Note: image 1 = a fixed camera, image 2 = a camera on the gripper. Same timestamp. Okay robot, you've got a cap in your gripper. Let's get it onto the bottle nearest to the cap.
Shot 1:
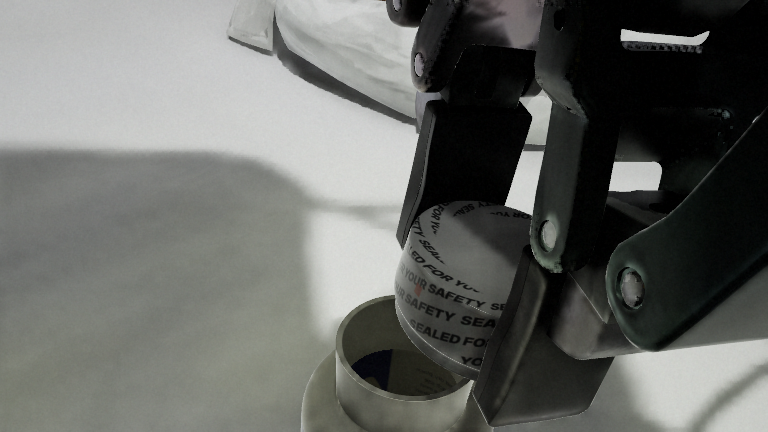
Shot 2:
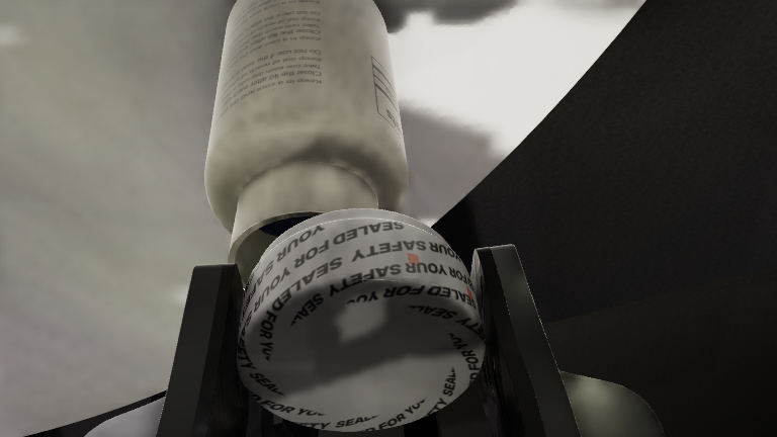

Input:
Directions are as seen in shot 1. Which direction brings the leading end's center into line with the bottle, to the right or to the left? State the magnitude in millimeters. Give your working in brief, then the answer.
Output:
Leading end at (480,320), bottle at (408,343)
Gap along the axis ≈ 14.0 mm
Pushed straight on, it lands at (469,366)
Its miss has a component of 64.8 px to the right
Scale that way ≈ 4.52 px/mm
Offset = 64.8 / 4.52 = 14.3 mm
So: left, 14.3 mm
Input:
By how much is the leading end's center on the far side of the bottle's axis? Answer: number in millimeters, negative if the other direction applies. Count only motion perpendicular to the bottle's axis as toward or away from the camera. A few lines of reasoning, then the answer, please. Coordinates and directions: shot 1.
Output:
Shot 1: leading end at (480,320), bottle at (408,343)
Shot 2: leading end at (358,286), bottle at (308,265)
Let g be the gap along the axis, d the offset away from shot 1's camera, and s the offset to the right in shot 1
s ≈ 14.4 mm
In shot 1 it looks 7.0 mm out along the axis: 0.71 g + 0.71 d - 0.04 s = 7.0
In shot 2 it looks 4.0 mm out along the axis: 0.8 g - 0.24 d - 0.56 s = 4.0
Solving: g = 14.1 mm, d = -3.4 mm
So: -3.4
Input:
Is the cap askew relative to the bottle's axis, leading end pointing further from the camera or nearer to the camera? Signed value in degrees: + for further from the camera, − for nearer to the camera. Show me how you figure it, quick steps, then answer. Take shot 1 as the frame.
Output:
If it were straight, the cap would be seen about 48° from end-on
It's seen about 52° from end-on
Its tail end leans 52 - 48 = 4° further from the camera, so its leading end points nearer to the camera
So: -4
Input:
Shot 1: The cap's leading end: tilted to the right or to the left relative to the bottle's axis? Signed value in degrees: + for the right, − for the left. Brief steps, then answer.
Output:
Leading end at (480,320)
10 mm back along its center line: (495,284)
If it were straight, that would be at (488,285)
The difference has a component of 6.6 px to the right
At about 5.0 px/mm, that's 6.6 / 5.0 = 1.3 mm
Its tail end leans asin(1.3 / 10) = 7° that way, so its leading end points to the left
So: -7
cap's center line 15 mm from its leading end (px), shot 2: (362,353)
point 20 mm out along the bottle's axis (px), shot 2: (308,350)
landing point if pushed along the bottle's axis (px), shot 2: (354,227)
